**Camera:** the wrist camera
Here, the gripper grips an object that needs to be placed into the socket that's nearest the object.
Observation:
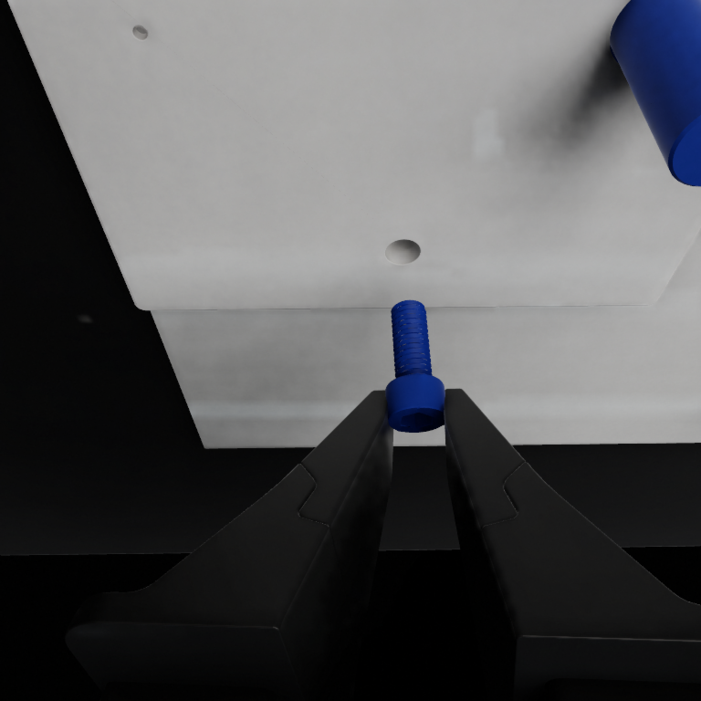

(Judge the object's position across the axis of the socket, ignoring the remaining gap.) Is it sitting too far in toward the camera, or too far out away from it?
Too far in toward the camera

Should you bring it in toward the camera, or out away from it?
Out away from it

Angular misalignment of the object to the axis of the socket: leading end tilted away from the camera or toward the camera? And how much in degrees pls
toward, 4.5°
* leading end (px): (408, 310)
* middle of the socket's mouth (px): (402, 252)
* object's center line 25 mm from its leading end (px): (416, 407)
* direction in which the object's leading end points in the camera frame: [-0.02, -0.85, 0.52]
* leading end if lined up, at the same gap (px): (408, 324)
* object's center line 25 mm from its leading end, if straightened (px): (416, 402)
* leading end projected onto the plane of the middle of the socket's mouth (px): (402, 237)
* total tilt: 4.5°
